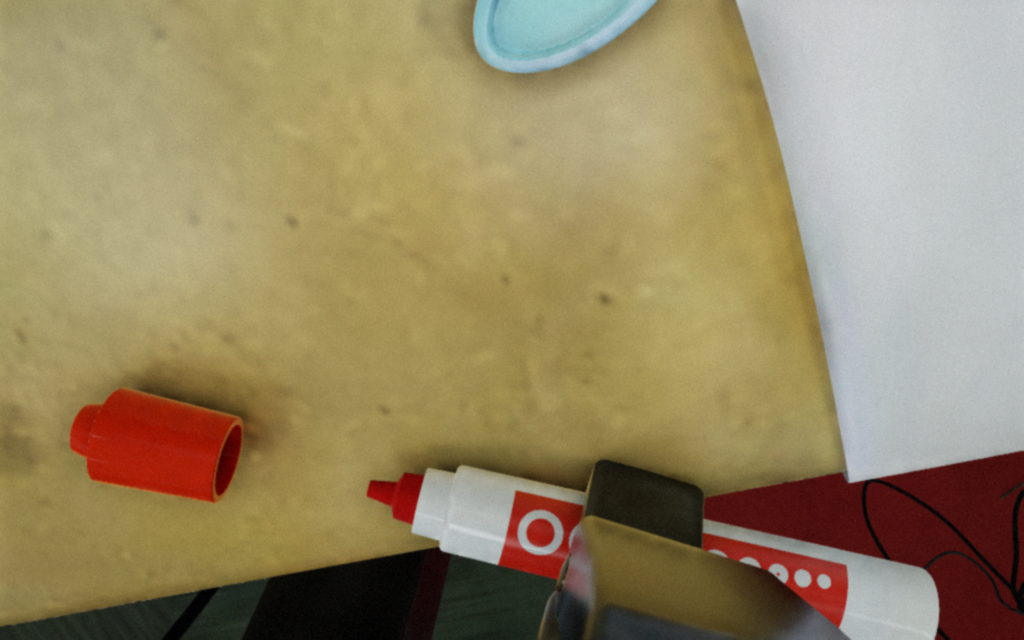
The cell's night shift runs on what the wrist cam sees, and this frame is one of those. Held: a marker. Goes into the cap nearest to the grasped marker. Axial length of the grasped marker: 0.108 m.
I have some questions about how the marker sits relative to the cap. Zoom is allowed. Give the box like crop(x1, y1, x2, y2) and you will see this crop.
crop(120, 150, 580, 610)
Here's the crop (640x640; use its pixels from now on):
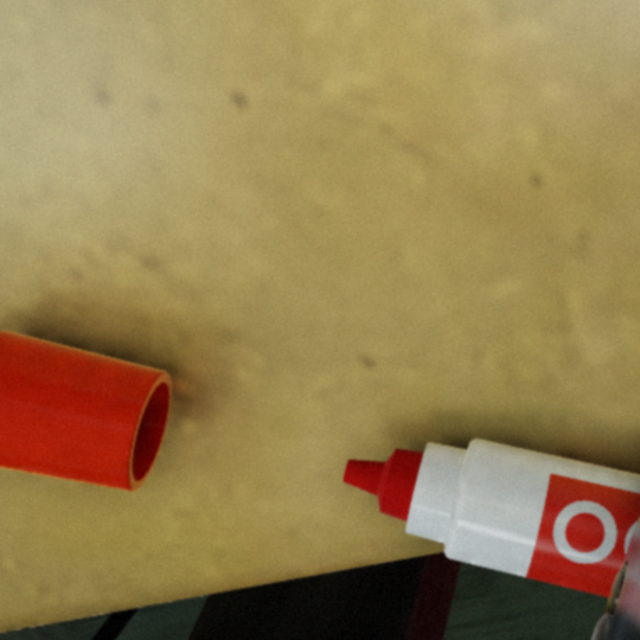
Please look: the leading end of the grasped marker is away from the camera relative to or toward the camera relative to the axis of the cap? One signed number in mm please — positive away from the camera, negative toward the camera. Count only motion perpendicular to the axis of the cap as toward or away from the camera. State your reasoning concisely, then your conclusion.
Leading end at (346, 470), cap at (151, 431)
Gap along the axis ≈ 26.7 mm
Pushed straight in, it lands at (155, 429)
Its miss has a component of 3.9 px away from the camera
Scale that way ≈ 1.84 px/mm
Offset = 3.9 / 1.84 = 2.1 mm
Final answer: 2.1
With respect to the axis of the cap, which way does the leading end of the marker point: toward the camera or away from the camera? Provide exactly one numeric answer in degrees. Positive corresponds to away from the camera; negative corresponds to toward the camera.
0
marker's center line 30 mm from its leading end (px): (558, 520)
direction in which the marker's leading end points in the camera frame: [-0.97, -0.23, -0.01]
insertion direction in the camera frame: [-0.98, -0.21, -0.01]
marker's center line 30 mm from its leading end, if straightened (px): (559, 516)
